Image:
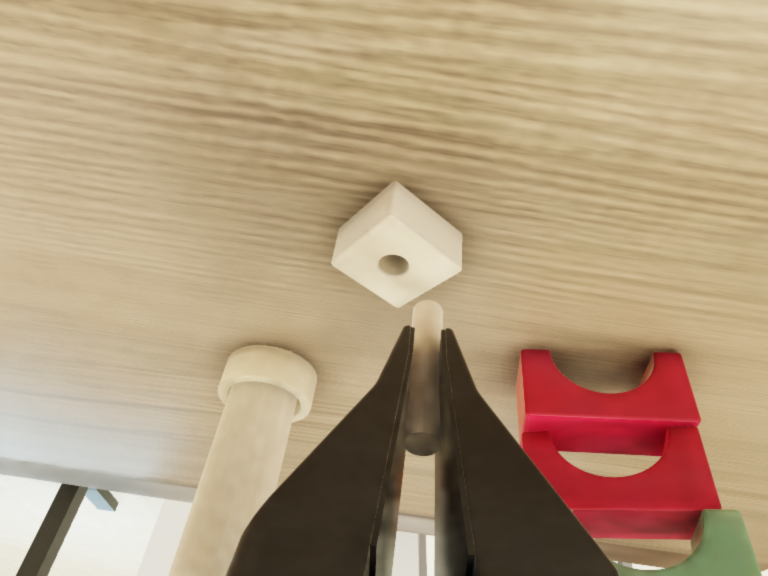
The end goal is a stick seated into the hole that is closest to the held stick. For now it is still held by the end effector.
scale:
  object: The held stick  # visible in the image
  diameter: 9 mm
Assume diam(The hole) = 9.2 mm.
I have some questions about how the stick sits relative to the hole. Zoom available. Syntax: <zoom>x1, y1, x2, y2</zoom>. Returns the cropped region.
<zoom>340, 180, 580, 420</zoom>
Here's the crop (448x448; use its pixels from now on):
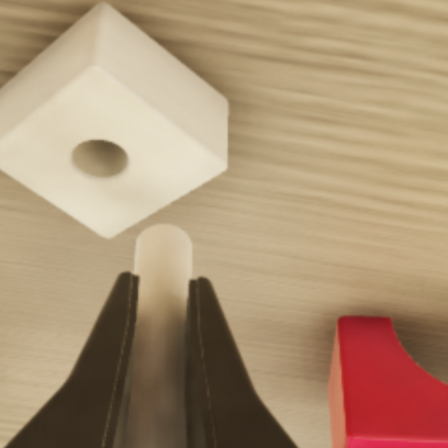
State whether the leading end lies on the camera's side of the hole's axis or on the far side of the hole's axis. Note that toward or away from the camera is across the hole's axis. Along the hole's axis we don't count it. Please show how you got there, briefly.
Leading end at [163, 244], hole at [99, 162]
Gap along the axis ≈ 10.0 mm
Pushed straight in, it lands at [167, 198]
Its miss has a component of 29.6 px away from the camera
Scale that way ≈ 4.06 px/mm
Offset = 29.6 / 4.06 = 7.3 mm
Answer: far side
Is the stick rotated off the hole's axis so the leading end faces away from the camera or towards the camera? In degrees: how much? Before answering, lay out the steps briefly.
Leading end at [163, 244]
30 mm back along its center line: [158, 382]
If it were straight, that would be at [153, 406]
The difference has a component of 21.1 px towards the camera
At about 3.69 px/mm, that's 21.1 / 3.69 = 5.7 mm
Its back end leans asin(5.7 / 30) = 11° that way, so its leading end points away from the camera
Answer: 11 degrees away
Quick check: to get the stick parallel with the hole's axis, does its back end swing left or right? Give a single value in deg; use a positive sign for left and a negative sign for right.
0
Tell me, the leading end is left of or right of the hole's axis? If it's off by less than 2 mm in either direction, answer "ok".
right
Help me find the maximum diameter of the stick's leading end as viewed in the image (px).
55
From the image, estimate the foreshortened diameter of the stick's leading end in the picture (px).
42
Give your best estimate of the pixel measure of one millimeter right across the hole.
6.1
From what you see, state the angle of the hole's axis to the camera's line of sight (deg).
47
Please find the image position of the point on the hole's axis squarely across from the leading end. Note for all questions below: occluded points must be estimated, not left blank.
[93, 208]
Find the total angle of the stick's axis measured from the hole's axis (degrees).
11
